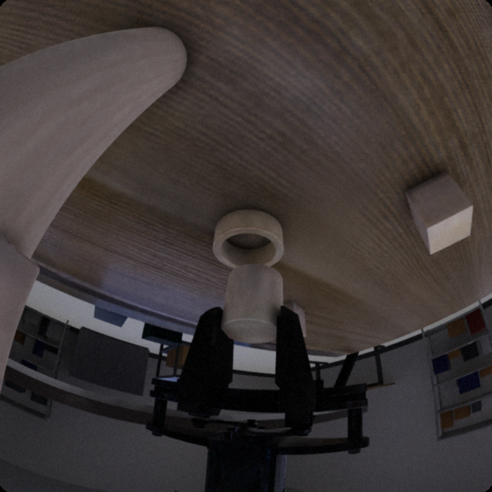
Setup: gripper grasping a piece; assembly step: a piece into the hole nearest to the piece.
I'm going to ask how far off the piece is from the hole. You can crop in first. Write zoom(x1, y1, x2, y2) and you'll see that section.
zoom(150, 180, 330, 360)
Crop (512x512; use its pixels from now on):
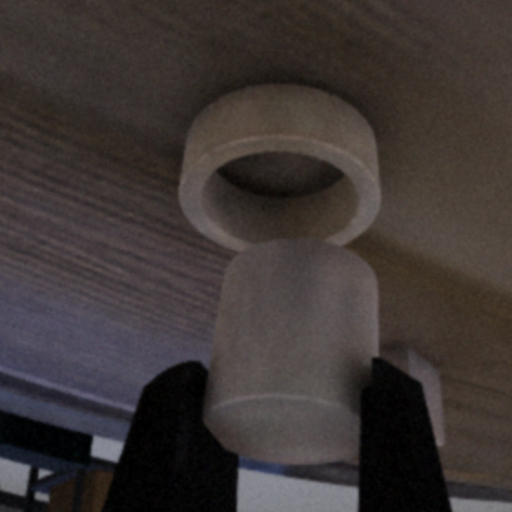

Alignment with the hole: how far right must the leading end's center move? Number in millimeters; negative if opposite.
-4.6

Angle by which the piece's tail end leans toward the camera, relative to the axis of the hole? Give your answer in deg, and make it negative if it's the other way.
+6

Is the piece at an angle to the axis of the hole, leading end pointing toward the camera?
No

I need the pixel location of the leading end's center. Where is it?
[300, 285]

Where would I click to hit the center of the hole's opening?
[279, 205]

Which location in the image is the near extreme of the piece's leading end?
[303, 236]

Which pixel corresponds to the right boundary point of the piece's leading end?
[377, 290]

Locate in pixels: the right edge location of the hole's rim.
[358, 207]

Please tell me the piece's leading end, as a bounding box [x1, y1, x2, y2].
[224, 236, 377, 326]

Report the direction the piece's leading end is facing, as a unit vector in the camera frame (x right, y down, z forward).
[0.09, -0.72, 0.69]

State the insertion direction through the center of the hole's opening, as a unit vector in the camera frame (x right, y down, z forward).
[0.03, -0.78, 0.62]

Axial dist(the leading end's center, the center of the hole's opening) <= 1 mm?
No

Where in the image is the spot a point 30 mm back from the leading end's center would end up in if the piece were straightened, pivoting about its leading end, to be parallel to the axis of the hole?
[298, 437]
